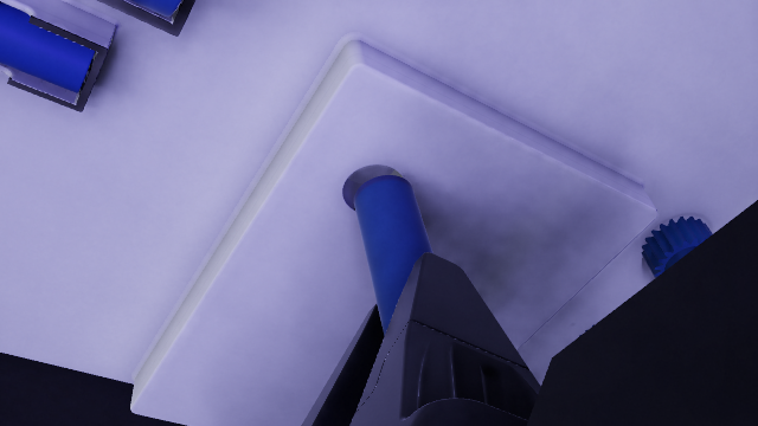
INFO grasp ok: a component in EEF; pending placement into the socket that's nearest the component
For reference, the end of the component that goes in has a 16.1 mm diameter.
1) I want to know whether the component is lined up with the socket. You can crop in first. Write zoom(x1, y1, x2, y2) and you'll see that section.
zoom(300, 130, 470, 300)
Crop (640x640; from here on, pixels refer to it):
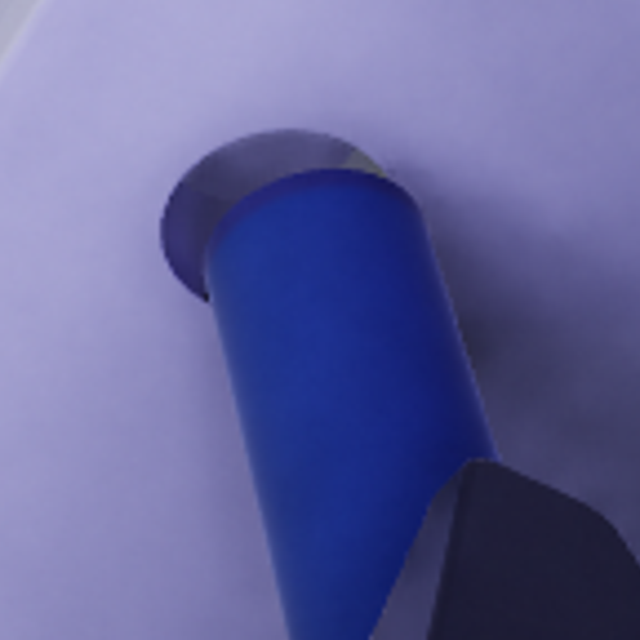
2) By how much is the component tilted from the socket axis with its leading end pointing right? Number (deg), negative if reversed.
-3
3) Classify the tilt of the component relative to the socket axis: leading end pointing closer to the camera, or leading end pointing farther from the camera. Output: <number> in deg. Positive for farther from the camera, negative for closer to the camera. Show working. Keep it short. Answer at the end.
Leading end at (314, 247)
20 mm back along its center line: (371, 459)
If it were straight, that would be at (352, 440)
The difference has a component of 24.2 px farther from the camera
At about 10.98 px/mm, that's 24.2 / 10.98 = 2.2 mm
Its rear end leans asin(2.2 / 20) = 6° that way, so its leading end points closer to the camera
So: -6
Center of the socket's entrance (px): (279, 227)
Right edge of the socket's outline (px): (396, 204)
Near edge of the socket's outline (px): (261, 134)
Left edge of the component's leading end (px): (202, 272)
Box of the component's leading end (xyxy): [202, 163, 425, 326]
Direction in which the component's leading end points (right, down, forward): [-0.18, -0.71, 0.68]
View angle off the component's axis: 46 degrees
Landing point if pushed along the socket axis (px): (309, 224)
